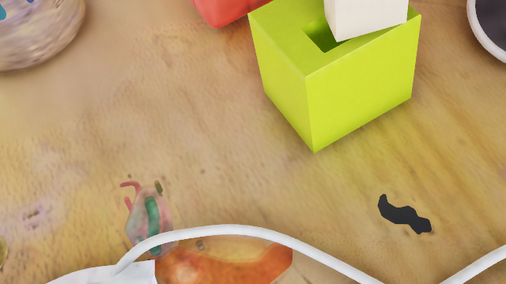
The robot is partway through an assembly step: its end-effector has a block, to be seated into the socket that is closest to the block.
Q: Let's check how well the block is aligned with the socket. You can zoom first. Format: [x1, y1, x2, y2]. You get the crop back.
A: [250, 0, 460, 210]
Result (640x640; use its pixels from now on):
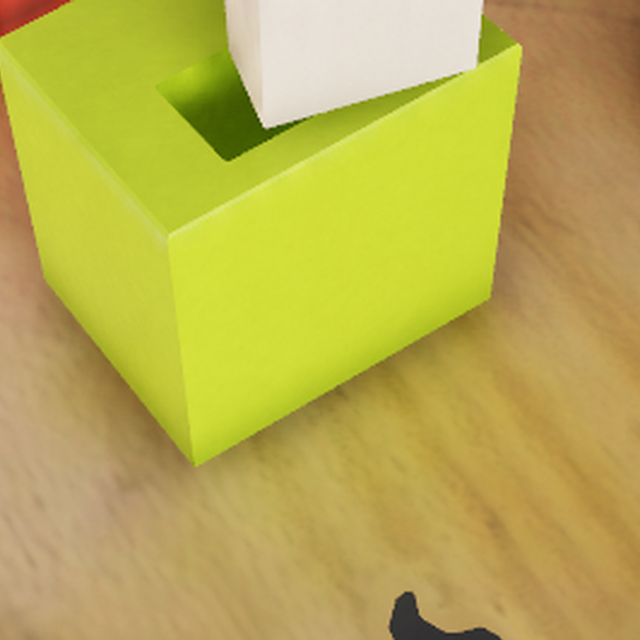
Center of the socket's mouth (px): (285, 72)
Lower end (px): (350, 59)
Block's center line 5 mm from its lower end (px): (350, 27)
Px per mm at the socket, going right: 8.8
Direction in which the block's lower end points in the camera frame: [0.16, 0.54, 0.83]
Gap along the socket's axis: 0.5 mm
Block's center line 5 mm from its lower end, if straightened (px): (350, 26)
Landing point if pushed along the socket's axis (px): (350, 62)
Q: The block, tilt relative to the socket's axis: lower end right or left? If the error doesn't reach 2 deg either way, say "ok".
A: ok
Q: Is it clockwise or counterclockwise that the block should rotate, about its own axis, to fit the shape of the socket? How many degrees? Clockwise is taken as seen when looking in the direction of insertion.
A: Counterclockwise, 16.5 deg
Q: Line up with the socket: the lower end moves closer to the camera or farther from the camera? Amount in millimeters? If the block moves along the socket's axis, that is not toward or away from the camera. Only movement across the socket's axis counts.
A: Closer, 1.1 mm
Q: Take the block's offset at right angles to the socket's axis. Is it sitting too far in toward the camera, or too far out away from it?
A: Too far out away from it
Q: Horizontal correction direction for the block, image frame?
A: left
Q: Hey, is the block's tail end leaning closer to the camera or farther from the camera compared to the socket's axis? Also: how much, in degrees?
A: Closer, 1.4 deg
